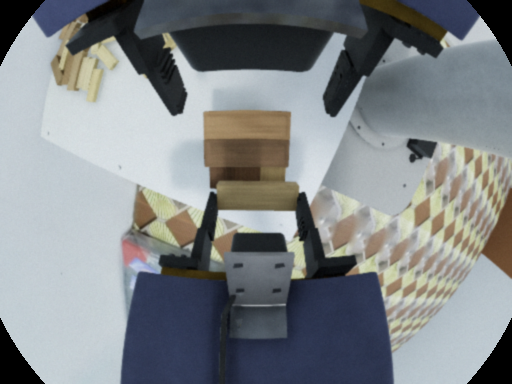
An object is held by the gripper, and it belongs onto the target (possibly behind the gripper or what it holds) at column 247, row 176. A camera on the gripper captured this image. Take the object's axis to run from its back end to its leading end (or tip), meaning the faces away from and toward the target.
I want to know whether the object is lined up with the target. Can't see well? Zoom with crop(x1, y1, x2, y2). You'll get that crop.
crop(180, 100, 310, 230)
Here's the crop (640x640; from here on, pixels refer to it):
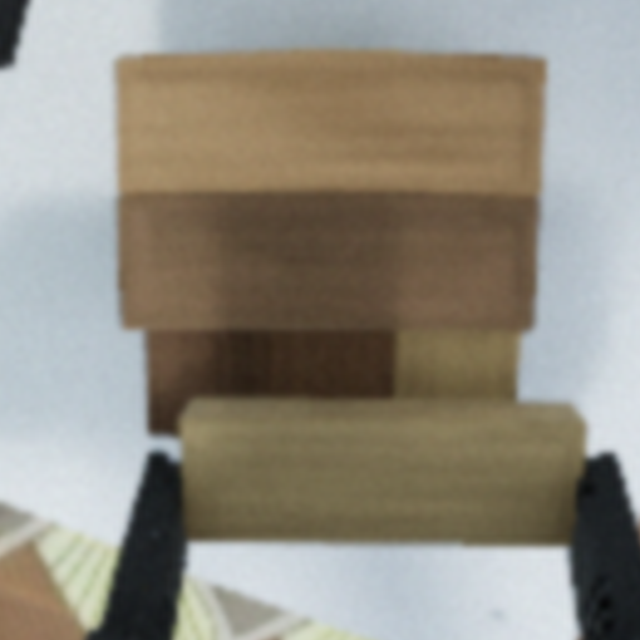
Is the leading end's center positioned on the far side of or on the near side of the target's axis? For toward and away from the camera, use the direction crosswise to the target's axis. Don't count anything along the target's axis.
far side
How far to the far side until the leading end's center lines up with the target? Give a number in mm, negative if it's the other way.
-14
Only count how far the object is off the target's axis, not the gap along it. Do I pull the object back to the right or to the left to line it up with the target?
left
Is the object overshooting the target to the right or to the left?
right
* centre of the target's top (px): (330,377)
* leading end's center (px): (382,458)
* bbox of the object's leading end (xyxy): [192, 396, 574, 517]
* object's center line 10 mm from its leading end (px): (383,478)
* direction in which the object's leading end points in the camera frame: [0.00, -0.33, 0.95]
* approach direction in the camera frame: [-0.01, -0.32, 0.95]
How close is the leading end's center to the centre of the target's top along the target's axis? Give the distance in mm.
Can't tell exactly when looking along the axis: roughly 0 to 12 mm. A side view would settle it.
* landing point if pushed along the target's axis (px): (382,453)
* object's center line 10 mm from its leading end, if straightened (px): (383,478)
